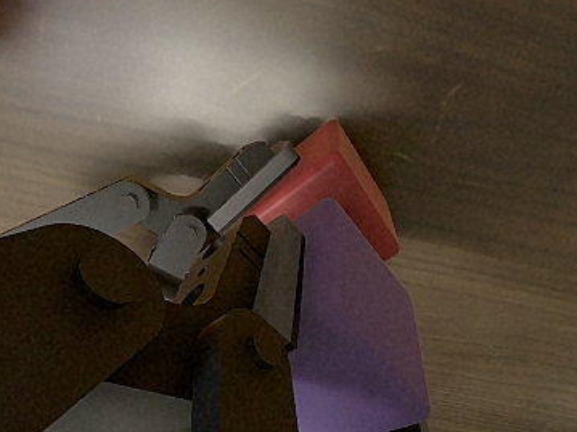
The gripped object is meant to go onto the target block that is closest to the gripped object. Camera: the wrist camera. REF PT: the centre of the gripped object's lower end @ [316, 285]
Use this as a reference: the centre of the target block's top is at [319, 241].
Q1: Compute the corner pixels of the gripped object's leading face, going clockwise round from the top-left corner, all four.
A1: [220, 272], [330, 191], [413, 297], [307, 348]

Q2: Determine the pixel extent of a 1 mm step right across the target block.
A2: 3.0

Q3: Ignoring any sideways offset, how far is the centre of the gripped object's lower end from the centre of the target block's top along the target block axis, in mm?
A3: 21.5 mm

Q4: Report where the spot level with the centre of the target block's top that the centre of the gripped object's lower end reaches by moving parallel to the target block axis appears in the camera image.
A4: [317, 248]

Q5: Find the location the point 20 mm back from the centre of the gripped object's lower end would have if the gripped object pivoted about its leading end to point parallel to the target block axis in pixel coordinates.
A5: [315, 330]

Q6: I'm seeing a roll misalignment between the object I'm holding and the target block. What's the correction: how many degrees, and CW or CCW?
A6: 2° CW

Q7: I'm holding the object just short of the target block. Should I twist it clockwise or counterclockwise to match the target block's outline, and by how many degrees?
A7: Clockwise, 2 degrees.

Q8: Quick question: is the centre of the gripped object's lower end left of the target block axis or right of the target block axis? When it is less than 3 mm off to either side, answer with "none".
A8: none

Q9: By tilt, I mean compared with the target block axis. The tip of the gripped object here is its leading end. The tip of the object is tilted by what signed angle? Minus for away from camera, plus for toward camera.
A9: +3°

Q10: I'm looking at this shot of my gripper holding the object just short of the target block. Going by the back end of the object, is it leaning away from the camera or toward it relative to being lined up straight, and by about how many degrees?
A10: Away from the camera, 3°

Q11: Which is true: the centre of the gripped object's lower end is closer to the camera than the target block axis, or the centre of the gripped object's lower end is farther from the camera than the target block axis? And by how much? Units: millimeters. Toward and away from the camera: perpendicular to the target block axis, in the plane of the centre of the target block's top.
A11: 2.6 mm farther

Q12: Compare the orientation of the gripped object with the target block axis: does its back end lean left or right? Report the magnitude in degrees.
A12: 3° left

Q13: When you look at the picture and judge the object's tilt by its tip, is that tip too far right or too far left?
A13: The tip is too far right.
